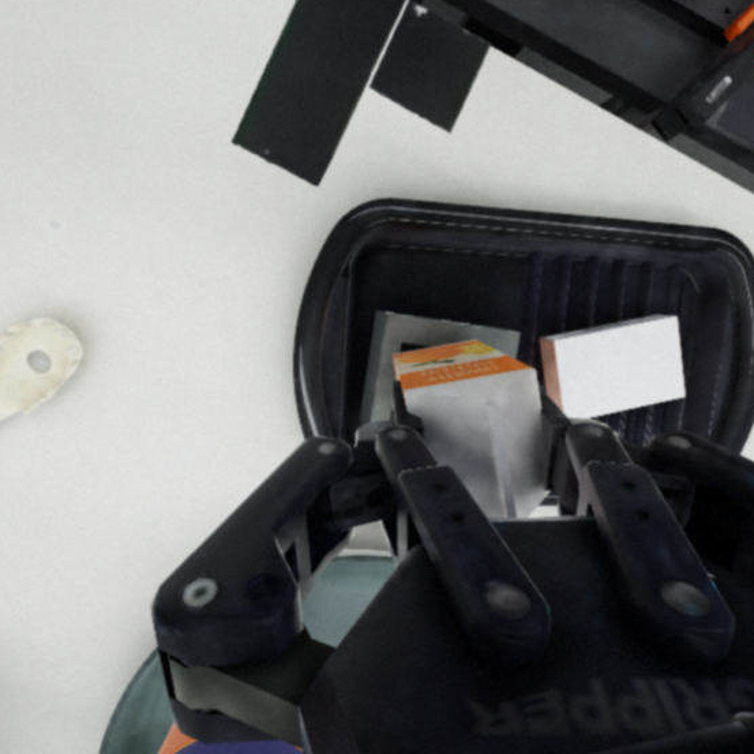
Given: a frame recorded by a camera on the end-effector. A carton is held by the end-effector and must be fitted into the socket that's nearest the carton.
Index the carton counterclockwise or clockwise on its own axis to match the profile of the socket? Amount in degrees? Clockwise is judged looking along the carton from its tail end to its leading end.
clockwise, 19°
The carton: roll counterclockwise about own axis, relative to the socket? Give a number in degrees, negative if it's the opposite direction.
19
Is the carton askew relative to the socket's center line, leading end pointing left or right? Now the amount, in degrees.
right, 8°
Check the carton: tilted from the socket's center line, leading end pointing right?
yes
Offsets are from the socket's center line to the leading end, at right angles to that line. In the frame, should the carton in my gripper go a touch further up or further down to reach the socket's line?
down
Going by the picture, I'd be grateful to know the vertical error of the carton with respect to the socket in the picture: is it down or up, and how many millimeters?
Up, 2.4 mm
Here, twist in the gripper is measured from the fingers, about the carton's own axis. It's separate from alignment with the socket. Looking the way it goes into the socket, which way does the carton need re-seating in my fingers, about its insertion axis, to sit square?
Clockwise
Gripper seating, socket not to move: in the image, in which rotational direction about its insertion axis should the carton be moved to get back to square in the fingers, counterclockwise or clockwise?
Clockwise
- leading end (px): x=440, y=385
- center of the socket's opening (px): x=436, y=387
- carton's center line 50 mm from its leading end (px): x=461, y=414
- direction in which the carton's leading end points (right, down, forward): [0.03, -0.11, 0.99]
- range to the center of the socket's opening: 22.8 cm
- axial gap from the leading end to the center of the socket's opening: 8.3 mm
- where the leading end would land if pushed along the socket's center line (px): x=435, y=382
